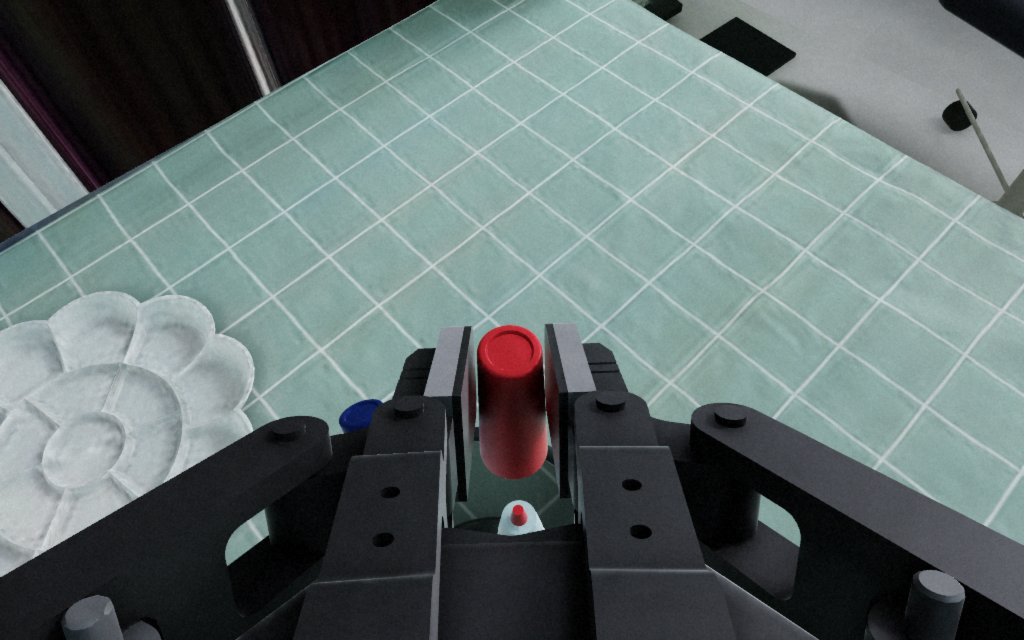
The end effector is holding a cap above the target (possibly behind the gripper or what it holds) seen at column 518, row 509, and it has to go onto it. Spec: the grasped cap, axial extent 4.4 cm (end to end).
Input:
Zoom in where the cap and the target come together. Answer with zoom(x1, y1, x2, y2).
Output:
zoom(400, 370, 600, 570)
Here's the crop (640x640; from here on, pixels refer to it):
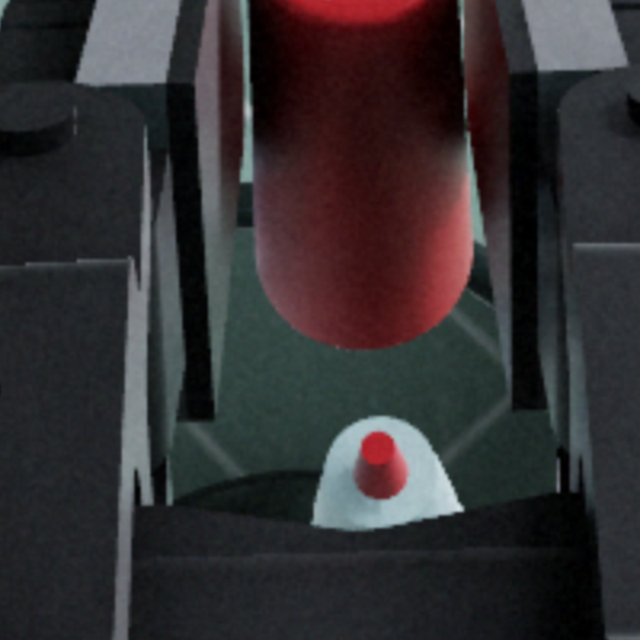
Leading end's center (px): [364, 249]
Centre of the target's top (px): [378, 447]
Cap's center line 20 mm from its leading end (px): [358, 124]
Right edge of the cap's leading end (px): [471, 238]
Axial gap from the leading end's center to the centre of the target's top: 23.9 mm
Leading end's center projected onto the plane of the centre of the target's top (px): [375, 354]
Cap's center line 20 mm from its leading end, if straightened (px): [352, 142]
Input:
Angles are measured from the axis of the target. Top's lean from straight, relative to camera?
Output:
3.8° away from the camera.
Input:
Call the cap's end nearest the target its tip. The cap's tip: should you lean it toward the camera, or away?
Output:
away
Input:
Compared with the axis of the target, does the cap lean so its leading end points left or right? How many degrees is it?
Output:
1.7 deg left
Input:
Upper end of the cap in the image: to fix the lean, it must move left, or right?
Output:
left
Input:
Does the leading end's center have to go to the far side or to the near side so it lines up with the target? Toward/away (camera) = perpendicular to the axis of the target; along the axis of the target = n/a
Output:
Near side
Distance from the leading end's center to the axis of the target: 8.3 mm
